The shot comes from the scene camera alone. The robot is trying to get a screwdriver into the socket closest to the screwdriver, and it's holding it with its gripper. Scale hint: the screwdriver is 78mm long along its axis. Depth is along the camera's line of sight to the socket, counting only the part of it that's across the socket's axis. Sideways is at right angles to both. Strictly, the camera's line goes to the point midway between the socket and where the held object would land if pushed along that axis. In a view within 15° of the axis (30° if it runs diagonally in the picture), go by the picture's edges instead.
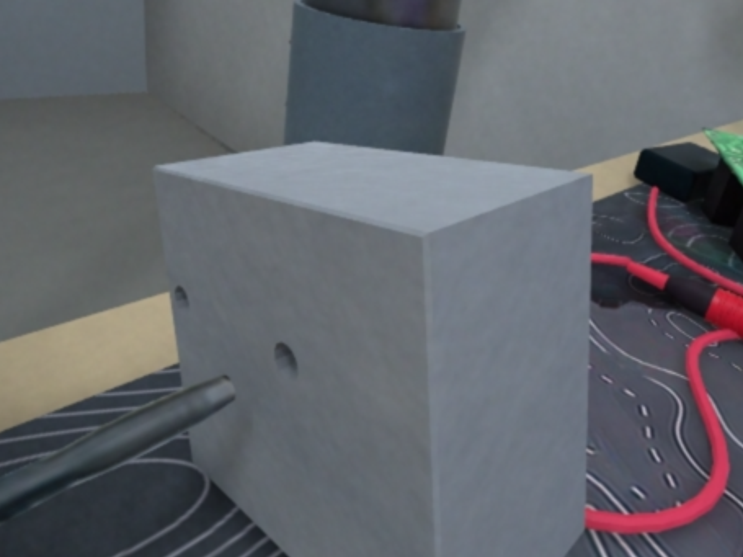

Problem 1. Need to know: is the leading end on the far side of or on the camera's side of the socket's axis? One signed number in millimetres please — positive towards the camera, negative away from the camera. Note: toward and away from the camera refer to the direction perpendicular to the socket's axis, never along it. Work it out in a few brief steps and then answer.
Leading end at x=228, y=387, socket at x=286, y=362
Gap along the axis ≈ 9.7 mm
Pushed straight in, it lands at x=275, y=365
Its miss has a component of 11.0 px away from the camera
Scale that way ≈ 2.48 px/mm
Offset = 11.0 / 2.48 = 4.4 mm
Final answer: -4.4
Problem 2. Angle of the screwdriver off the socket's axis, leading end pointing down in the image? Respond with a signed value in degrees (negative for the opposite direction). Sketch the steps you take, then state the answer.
Leading end at x=228, y=387
30 mm back along its center line: x=30, y=484
If it were straight, that would be at x=29, y=481
The difference has a component of 2.7 px down in the image
At about 7.25 px/mm, that's 2.7 / 7.25 = 0.4 mm
Its tail end leans asin(0.4 / 30) = 1° that way, so its leading end points up in the image
Final answer: -1
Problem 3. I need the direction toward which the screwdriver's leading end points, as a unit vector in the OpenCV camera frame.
[0.68, -0.19, 0.71]
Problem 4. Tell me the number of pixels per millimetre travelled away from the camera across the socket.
2.5
